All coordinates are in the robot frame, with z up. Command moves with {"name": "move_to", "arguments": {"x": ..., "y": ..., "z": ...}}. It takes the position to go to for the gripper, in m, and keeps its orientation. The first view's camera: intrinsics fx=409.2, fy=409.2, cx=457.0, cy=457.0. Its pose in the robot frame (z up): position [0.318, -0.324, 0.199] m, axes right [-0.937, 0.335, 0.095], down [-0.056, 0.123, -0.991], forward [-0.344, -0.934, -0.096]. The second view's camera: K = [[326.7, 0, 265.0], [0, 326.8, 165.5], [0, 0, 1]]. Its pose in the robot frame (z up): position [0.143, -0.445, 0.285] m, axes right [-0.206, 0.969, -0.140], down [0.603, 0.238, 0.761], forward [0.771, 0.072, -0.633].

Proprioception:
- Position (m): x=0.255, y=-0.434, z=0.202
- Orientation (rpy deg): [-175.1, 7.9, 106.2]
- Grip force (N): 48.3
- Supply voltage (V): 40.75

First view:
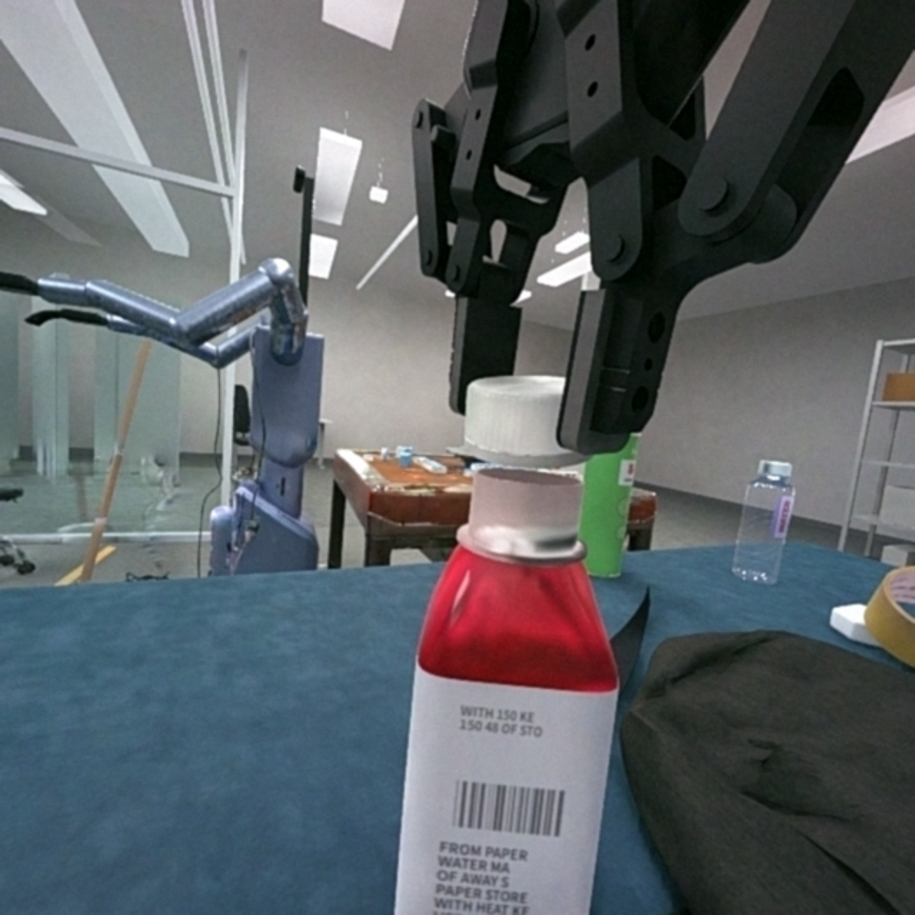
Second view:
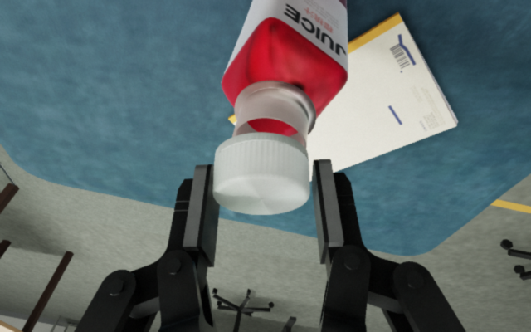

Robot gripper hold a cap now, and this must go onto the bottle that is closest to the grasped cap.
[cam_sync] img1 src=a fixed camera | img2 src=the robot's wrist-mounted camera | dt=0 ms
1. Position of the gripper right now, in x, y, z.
x=0.255, y=-0.434, z=0.202
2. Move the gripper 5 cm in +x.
{"name": "move_to", "arguments": {"x": 0.305, "y": -0.434, "z": 0.202}}
